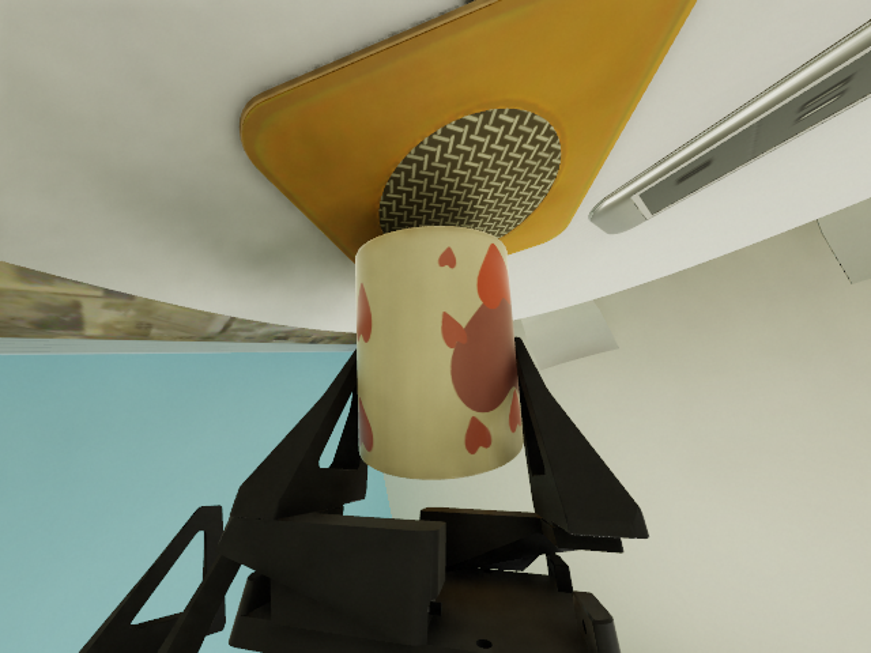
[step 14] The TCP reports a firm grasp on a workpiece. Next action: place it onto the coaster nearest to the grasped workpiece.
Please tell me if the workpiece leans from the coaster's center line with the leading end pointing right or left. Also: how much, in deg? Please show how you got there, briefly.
Leading end at (431,257)
50 mm back along its center line: (436,348)
If it were straight, that would be at (457,343)
The difference has a component of 23.9 px left
At about 1.91 px/mm, that's 23.9 / 1.91 = 12.5 mm
Its back end leans asin(12.5 / 50) = 14° that way, so its leading end points right
Final answer: right, 14°
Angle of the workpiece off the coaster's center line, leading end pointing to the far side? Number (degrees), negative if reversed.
-8
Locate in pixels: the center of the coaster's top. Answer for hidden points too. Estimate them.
(468,207)
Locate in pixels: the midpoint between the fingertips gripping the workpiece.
(436,346)
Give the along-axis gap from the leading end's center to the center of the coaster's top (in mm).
20.9 mm
